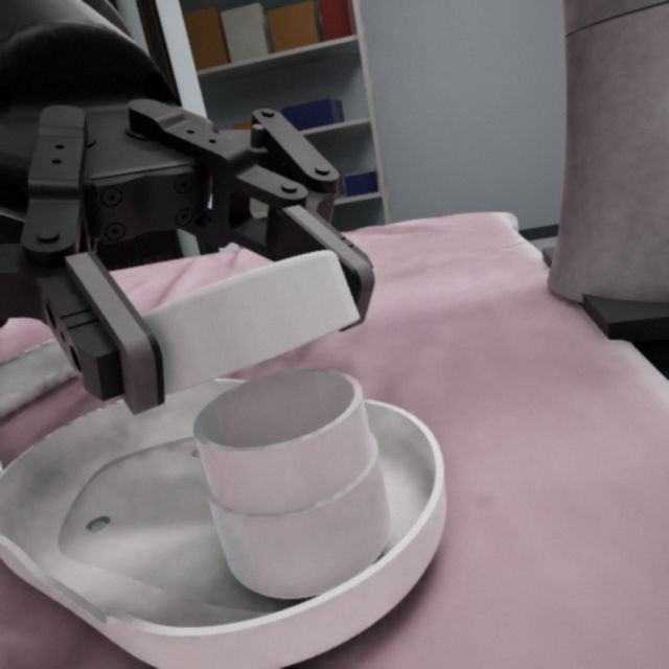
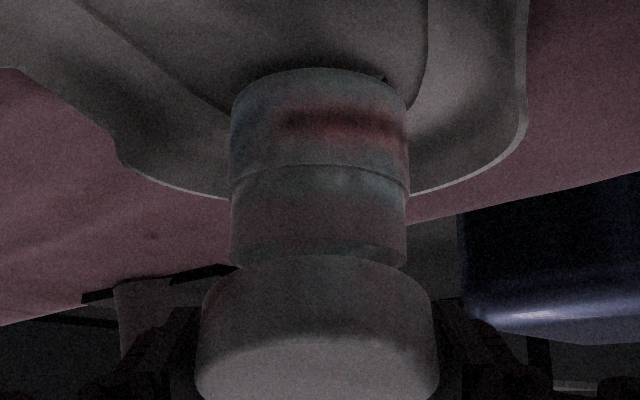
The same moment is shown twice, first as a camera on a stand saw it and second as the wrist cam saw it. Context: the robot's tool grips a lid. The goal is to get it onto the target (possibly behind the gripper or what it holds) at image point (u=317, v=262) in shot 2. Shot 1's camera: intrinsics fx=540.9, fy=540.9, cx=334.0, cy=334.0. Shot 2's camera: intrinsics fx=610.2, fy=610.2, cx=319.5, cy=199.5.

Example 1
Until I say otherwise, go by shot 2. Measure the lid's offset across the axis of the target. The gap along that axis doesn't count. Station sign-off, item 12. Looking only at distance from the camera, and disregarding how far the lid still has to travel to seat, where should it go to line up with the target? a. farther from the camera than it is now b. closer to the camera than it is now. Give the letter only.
a

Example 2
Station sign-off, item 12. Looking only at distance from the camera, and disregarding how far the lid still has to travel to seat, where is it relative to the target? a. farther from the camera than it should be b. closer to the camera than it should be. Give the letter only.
b

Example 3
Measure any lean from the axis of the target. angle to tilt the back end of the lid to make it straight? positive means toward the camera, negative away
-18°

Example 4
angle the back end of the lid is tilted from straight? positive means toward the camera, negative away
+18°
